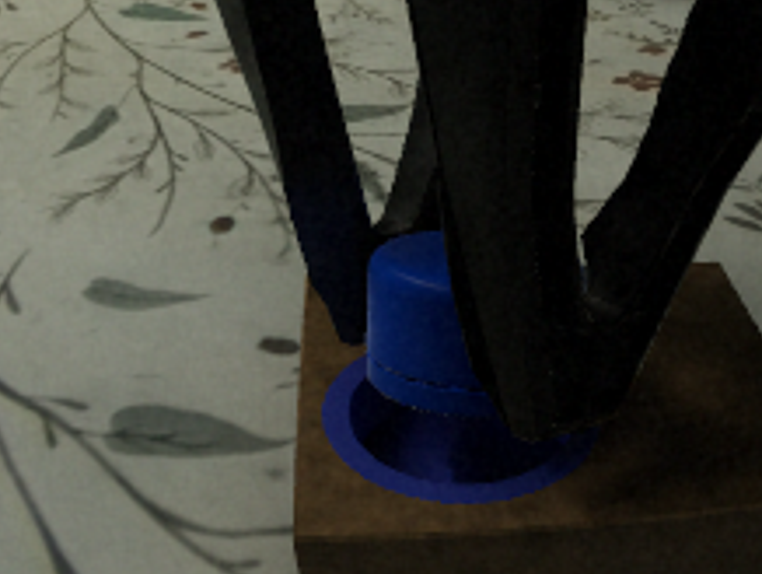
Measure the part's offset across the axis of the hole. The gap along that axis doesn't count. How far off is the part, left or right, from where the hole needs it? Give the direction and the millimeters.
2.2 mm right
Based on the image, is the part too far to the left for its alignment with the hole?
No
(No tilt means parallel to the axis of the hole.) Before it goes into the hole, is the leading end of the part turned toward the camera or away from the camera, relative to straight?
toward
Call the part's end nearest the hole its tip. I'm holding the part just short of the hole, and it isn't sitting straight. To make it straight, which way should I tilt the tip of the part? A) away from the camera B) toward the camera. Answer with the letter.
A
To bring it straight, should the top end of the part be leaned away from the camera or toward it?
Lean it 14.3 degrees toward the camera.
